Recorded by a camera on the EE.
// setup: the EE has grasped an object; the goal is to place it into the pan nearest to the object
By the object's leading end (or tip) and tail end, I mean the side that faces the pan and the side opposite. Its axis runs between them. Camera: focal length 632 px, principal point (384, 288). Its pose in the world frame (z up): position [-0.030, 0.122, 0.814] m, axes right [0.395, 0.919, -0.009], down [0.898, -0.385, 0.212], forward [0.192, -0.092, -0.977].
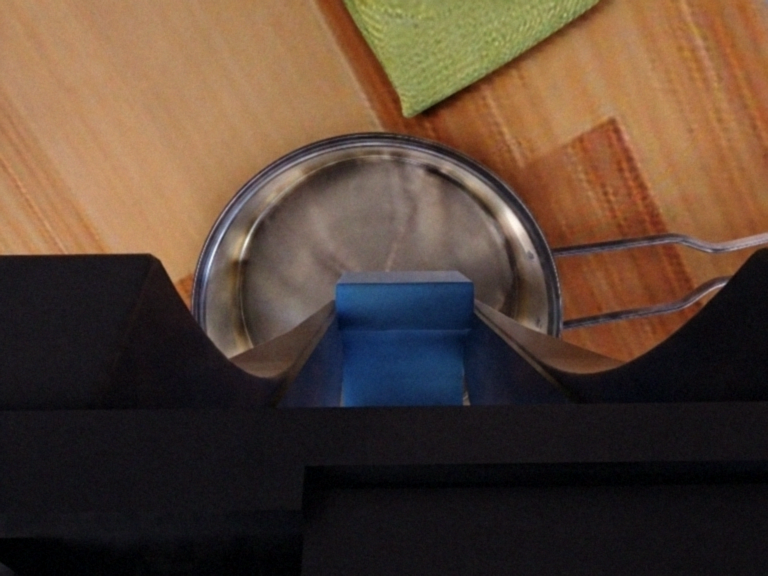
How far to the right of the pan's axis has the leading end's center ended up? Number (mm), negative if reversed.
6.7
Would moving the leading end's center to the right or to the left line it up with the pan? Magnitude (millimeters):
Left, 6.7 mm
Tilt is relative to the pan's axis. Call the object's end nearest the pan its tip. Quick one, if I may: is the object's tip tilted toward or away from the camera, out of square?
Away
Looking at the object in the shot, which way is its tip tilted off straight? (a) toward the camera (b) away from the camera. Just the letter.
b
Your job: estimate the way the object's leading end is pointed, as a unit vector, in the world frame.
[0.09, -0.05, -1.00]
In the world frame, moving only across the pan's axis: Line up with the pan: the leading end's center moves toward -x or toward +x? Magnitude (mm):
-x, 16.7 mm
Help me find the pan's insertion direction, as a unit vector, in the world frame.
[0.00, 0.00, -1.00]
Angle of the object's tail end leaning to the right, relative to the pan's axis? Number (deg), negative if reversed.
0.7
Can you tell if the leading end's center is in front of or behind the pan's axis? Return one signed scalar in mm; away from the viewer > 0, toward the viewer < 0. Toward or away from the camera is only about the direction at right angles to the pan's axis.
15.3
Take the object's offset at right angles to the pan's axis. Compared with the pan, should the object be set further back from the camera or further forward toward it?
Further forward
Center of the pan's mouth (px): (376, 322)
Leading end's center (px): (401, 384)
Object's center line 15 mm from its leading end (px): (403, 401)
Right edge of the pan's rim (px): (554, 323)
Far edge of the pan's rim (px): (377, 484)
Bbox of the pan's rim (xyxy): [200, 142, 553, 483]
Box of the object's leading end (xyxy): [343, 270, 458, 494]
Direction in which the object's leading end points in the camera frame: [0.00, -0.12, 0.99]
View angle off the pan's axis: 15.5 deg
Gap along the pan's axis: 5.3 mm
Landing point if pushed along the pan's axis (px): (401, 377)
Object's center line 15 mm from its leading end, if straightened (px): (403, 407)
